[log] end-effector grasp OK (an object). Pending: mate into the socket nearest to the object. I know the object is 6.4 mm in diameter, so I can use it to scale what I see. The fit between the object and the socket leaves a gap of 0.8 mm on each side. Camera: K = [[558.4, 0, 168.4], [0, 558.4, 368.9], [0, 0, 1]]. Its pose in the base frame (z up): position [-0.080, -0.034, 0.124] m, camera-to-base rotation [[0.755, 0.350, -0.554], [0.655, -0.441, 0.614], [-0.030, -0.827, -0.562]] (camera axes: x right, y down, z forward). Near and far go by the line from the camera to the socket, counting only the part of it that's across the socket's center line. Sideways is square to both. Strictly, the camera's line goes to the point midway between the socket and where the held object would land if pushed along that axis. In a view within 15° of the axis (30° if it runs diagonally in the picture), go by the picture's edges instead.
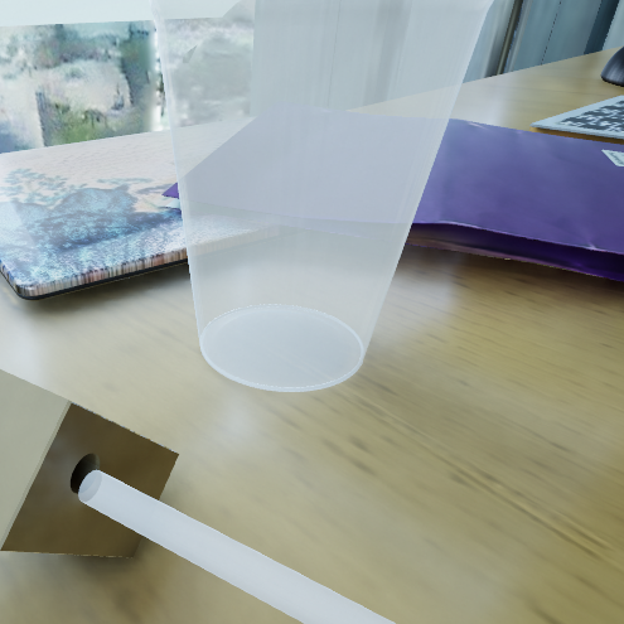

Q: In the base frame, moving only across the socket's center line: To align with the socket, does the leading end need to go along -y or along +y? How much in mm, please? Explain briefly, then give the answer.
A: Move toward the bottom of the picture ≈ -1.6 mm, along [0.09, -0.82, -0.56]
Move to the far side ≈ -2.8 mm, along [-0.06, 0.56, -0.83]
y: -1.6 × -0.82 + -2.8 × 0.56 = -0.3 mm
Final answer: 0.3 mm -y
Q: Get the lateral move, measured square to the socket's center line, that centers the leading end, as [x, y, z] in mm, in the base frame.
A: [0.0, -0.3, 3.2]
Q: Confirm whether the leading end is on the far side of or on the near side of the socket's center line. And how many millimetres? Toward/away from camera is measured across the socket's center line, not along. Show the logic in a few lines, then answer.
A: Leading end at (90,486), socket at (85,473)
Gap along the axis ≈ 0.5 mm
Pushed straight in, it lands at (88,484)
Its miss has a component of 7.9 px to the far side
Scale that way ≈ 2.84 px/mm
Offset = 7.9 / 2.84 = 2.8 mm
Final answer: 2.8 mm to the far side
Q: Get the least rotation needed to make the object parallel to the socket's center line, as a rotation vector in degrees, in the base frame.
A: [0, 0, 0]
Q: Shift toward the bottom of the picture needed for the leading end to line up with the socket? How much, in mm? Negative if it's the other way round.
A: -1.6
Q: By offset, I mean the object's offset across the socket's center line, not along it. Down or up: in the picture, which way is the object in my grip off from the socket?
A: down
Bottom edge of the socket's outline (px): (74,493)
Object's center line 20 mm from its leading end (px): (178,532)
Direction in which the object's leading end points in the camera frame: [-0.82, -0.30, 0.49]
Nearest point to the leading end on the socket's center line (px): (87,474)
